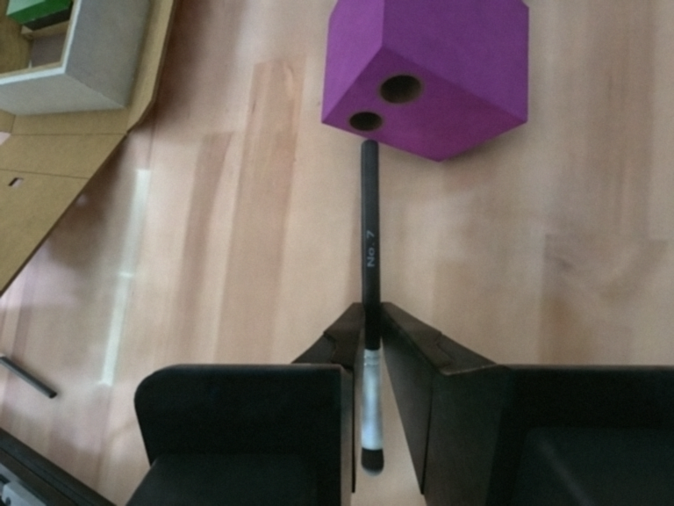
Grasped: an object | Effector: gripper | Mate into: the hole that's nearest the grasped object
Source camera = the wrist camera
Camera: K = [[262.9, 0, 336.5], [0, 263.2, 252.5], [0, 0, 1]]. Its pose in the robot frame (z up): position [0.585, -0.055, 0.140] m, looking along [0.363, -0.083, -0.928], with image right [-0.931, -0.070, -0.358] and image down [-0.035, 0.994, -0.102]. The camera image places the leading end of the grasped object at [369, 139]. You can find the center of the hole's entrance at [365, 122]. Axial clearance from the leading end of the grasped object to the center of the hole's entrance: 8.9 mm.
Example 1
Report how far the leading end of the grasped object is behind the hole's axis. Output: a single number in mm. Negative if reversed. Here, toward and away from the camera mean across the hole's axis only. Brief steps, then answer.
Leading end at [369, 139], hole at [365, 122]
Gap along the axis ≈ 8.9 mm
Pushed straight in, it lands at [370, 117]
Its miss has a component of 4.5 px toward the viewer
Scale that way ≈ 1.52 px/mm
Offset = 4.5 / 1.52 = 3.0 mm
=> -3.0
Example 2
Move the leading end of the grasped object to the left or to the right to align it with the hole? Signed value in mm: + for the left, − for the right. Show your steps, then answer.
Leading end at [369, 139], hole at [365, 122]
Gap along the axis ≈ 8.9 mm
Pushed straight in, it lands at [370, 117]
Its miss has a component of 4.8 px to the right
Scale that way ≈ 2.57 px/mm
Offset = 4.8 / 2.57 = 1.9 mm
=> 1.9
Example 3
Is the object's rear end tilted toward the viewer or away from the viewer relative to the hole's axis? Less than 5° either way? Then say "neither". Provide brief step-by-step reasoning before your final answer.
If it were straight, the object would be seen about 62° from end-on
It's seen about 71° from end-on
Its rear end leans 71 - 62 = 9° away from the viewer, so its leading end points toward the viewer
=> away
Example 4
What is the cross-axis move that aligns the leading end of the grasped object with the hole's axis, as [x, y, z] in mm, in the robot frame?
[2.6, 0.0, -2.3]
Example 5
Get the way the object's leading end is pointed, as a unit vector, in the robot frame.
[0.03, -0.98, 0.17]
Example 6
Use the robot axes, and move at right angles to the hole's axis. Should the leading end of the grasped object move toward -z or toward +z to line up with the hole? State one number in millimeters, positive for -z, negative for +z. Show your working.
Move to the right ≈ -1.9 mm, along [-0.96, 0.00, -0.28]
Move away from the viewer ≈ 3.0 mm, along [0.28, 0.00, -0.96]
z: -1.9 × -0.28 + 3.0 × -0.96 = -2.3 mm
=> 2.3
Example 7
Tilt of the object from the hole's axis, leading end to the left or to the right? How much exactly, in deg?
4° left
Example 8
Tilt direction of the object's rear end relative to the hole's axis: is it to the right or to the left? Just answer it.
right
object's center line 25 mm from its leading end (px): [370, 205]
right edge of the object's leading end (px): [378, 139]
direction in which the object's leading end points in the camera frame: [-0.02, -1.00, -0.07]
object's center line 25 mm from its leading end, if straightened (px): [365, 203]
